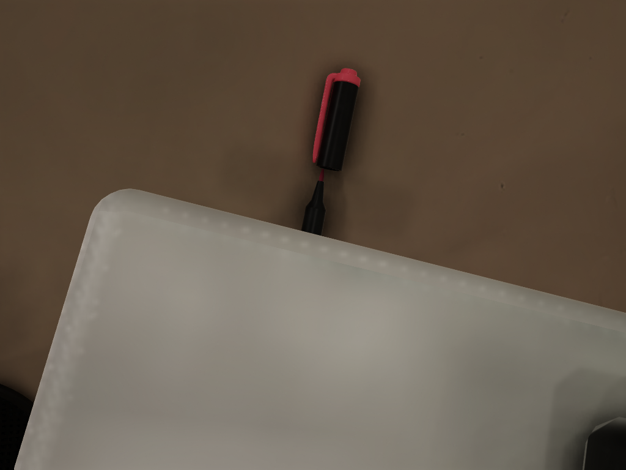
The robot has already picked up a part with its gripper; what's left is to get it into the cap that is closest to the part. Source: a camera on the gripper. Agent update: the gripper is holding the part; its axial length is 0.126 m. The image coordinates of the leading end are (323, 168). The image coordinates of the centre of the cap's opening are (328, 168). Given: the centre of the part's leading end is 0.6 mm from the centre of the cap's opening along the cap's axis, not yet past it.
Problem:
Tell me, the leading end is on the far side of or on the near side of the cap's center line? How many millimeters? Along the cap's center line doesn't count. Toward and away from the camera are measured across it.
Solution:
Hard to tell from this view: somewhere between 6 mm to the near side and 14 mm to the far side. I'd look again from closer, or from another side.

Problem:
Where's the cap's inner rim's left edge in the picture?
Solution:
(318, 166)

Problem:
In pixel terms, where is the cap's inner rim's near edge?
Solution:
(329, 167)

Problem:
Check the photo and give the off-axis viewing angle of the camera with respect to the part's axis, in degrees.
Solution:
85.0

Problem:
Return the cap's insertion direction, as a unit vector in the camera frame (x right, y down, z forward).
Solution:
[0.20, -0.98, -0.06]

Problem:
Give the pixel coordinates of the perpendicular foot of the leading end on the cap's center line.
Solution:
(328, 170)

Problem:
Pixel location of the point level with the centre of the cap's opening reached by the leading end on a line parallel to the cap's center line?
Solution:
(323, 167)
